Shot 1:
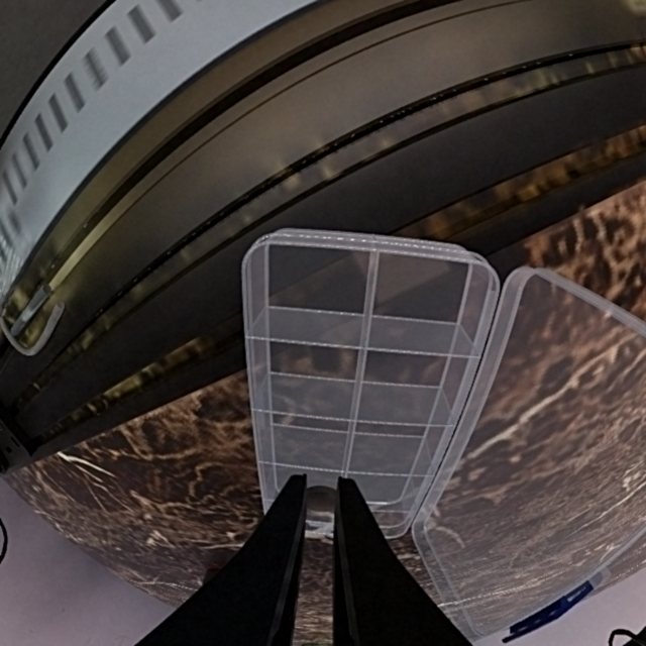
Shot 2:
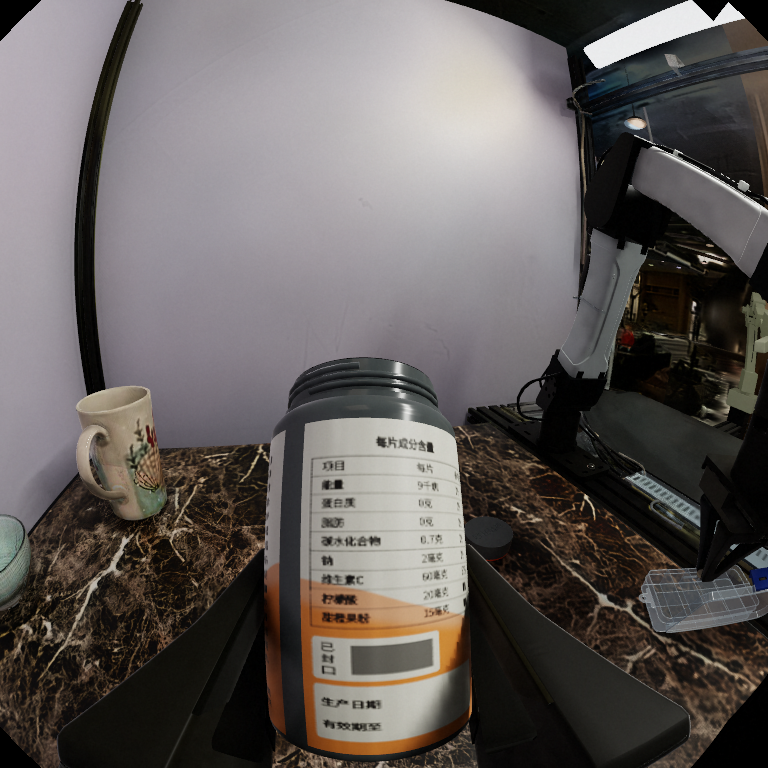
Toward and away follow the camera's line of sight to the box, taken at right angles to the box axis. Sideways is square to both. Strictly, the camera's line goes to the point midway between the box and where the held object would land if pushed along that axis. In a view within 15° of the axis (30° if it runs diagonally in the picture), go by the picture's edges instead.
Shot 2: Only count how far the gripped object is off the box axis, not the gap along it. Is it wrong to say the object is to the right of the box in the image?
Yes
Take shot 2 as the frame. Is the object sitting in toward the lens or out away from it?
in
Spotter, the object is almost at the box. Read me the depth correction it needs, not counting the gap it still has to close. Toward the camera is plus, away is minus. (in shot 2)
-13 mm
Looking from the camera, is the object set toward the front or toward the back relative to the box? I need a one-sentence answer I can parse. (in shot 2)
It is set toward the front.
